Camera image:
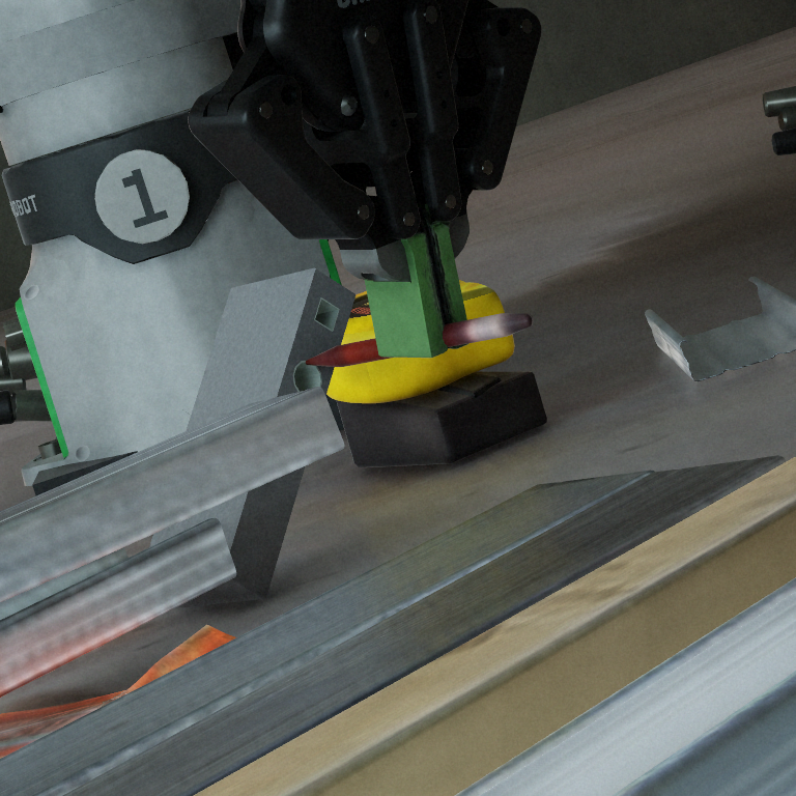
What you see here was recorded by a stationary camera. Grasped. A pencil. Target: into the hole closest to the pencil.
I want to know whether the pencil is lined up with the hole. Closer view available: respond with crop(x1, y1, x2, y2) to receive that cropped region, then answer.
crop(250, 290, 380, 420)
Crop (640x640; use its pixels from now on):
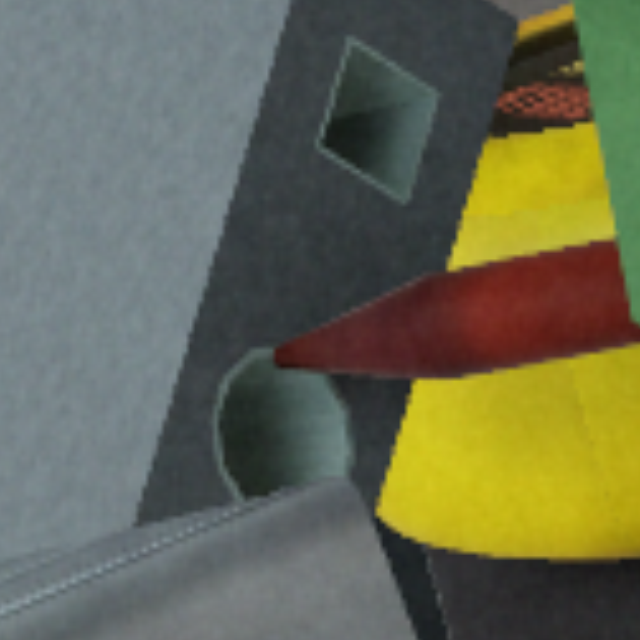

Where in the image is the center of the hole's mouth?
(283, 437)

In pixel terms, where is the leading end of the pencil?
(277, 358)

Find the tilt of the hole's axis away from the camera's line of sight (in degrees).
41°

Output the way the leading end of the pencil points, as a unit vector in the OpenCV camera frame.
[-0.65, 0.11, 0.75]

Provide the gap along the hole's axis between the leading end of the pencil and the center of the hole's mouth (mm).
0 mm

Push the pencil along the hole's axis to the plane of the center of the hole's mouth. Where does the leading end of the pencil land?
(276, 358)

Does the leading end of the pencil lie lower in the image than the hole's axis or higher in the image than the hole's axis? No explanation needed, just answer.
Higher

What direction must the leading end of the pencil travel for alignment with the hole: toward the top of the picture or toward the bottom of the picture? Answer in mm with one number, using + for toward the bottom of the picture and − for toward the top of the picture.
5

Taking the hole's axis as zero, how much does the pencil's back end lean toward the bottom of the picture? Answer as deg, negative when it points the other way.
0

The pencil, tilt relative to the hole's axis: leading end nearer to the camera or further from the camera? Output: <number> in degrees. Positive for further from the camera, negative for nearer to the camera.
1
